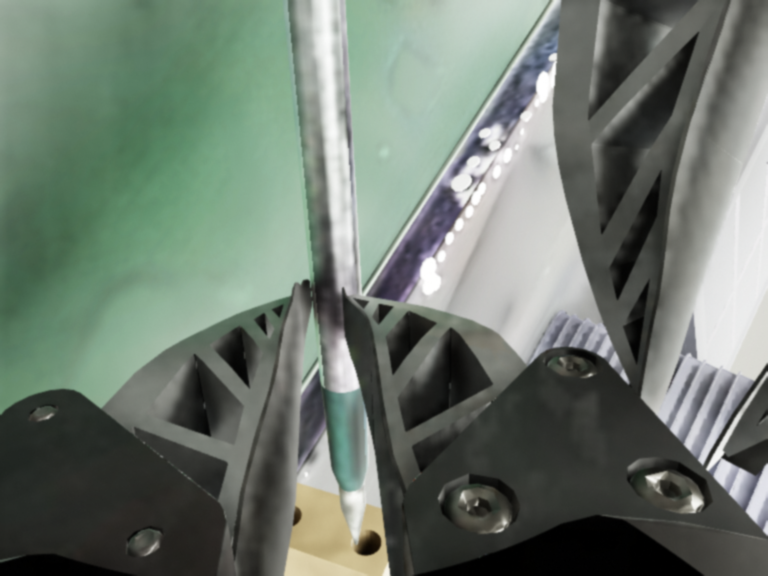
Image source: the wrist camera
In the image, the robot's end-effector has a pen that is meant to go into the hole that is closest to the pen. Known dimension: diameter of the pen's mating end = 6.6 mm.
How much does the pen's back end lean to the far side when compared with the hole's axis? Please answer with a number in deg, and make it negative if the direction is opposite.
1
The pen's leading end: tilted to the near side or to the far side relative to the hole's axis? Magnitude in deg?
near side, 1°
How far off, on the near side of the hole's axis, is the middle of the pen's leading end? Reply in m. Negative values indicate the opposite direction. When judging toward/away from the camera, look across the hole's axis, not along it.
0.0017
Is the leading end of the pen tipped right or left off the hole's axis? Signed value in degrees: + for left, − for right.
-1
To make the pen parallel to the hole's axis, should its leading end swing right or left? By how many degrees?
left, 1°
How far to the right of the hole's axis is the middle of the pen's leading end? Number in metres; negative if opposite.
-0.0028
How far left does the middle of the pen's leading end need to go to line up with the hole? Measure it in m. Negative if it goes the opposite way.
-0.0028
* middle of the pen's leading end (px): [356, 543]
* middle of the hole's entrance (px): [366, 542]
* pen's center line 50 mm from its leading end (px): [344, 394]
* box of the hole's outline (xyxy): [351, 529, 381, 555]
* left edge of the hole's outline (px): [351, 543]
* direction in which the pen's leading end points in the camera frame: [0.03, 0.90, 0.43]
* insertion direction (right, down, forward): [0.02, 0.90, 0.44]
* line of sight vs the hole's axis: 39°
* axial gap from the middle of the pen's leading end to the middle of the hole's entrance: 0.0020 m
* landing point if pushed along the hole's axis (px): [356, 548]
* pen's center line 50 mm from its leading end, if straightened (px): [347, 395]
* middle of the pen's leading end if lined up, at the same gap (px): [366, 537]
